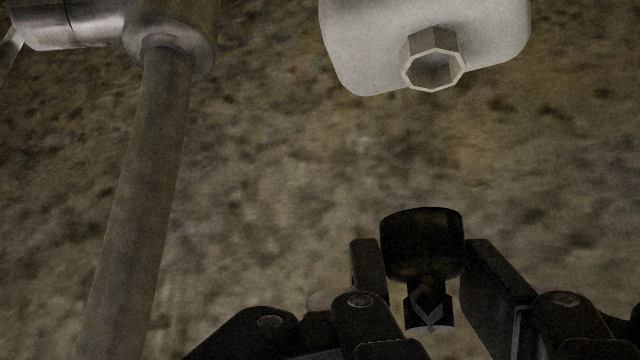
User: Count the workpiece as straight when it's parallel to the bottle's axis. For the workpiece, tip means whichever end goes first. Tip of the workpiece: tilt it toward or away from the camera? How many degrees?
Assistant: Away, 11°
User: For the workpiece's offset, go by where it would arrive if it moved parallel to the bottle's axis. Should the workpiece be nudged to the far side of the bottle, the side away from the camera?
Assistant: No
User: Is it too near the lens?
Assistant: No
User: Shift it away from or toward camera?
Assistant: Toward
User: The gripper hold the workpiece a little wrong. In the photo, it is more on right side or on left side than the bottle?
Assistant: Left side
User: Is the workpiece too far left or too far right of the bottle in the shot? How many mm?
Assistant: Left, 9 mm
